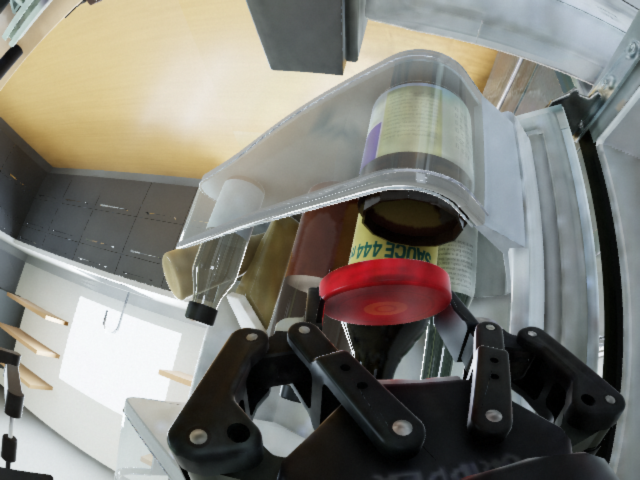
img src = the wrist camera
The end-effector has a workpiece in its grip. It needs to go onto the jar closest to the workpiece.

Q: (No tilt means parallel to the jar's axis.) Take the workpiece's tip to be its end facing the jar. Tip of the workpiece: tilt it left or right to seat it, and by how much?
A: Right by 12°
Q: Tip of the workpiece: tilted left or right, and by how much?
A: Left by 12°
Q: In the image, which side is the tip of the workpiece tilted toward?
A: Left
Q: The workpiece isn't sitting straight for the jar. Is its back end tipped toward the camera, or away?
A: Toward
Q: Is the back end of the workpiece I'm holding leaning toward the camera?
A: Yes.
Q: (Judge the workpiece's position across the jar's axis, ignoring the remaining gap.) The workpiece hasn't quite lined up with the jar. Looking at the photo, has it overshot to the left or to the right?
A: It has overshot to the left.
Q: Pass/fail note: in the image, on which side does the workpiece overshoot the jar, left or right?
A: Left
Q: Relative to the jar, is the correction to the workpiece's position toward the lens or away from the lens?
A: Away from the lens
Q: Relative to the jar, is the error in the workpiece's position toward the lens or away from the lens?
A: Toward the lens
